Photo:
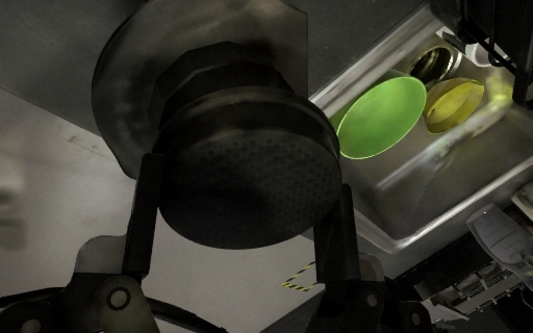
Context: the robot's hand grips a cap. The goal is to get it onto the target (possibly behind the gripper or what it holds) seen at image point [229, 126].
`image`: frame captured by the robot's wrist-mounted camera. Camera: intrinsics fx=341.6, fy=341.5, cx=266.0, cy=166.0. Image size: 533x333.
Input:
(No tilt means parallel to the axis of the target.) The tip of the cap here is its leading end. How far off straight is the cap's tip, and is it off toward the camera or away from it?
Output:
6°, away from the camera
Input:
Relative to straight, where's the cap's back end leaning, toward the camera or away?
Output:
It's leaning toward the camera.
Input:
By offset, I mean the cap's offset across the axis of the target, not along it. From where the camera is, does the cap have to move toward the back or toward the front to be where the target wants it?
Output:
front
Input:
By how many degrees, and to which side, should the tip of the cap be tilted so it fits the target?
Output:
11° to the left
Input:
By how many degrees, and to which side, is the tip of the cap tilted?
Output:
11° to the right
